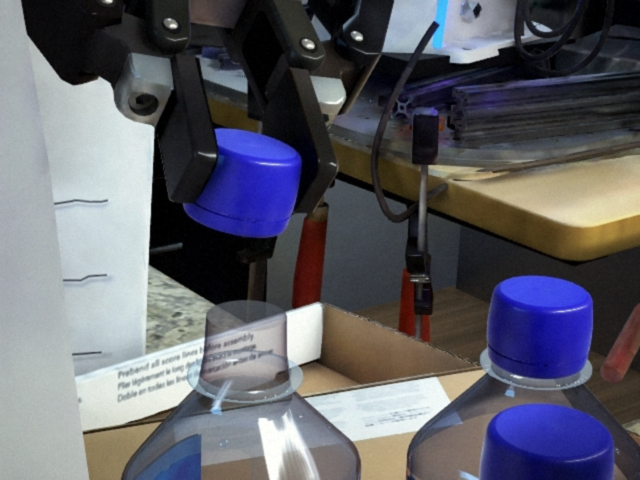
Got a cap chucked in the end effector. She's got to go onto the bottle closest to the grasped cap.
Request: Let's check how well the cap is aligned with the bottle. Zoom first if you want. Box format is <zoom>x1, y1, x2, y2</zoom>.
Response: <zoom>70, 80, 400, 410</zoom>
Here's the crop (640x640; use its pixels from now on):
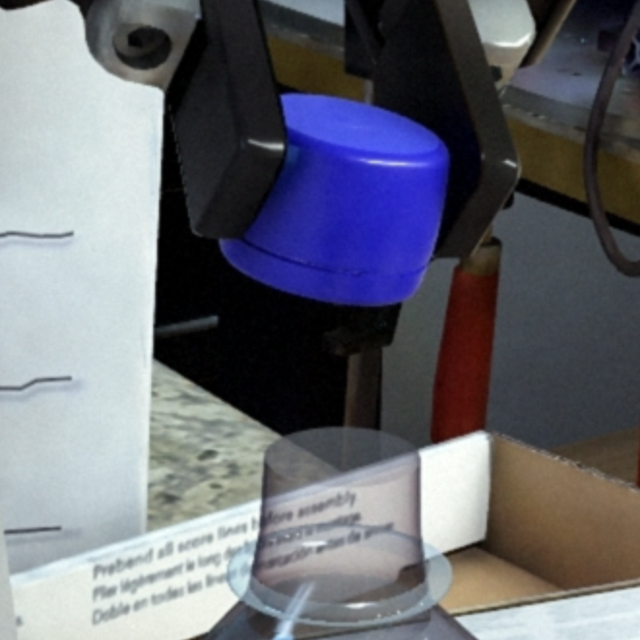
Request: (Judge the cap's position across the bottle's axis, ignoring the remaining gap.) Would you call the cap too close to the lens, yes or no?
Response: No
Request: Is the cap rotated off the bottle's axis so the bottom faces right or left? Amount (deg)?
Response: 11 degrees left
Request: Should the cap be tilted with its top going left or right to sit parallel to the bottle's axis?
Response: Left
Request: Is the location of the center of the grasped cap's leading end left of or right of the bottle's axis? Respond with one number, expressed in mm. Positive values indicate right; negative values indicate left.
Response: -4.0
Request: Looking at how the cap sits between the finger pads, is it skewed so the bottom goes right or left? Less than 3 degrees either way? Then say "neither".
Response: neither
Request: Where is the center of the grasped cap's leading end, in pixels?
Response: (318, 268)
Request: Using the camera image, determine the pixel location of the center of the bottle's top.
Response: (342, 455)
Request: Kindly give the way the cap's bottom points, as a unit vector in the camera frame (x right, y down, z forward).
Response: [-0.23, 0.92, 0.31]
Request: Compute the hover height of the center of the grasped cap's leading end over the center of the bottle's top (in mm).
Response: 28.0
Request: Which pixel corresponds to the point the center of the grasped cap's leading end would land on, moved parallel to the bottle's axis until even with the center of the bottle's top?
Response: (315, 450)
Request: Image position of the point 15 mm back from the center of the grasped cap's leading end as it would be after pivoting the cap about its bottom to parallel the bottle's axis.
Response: (320, 166)
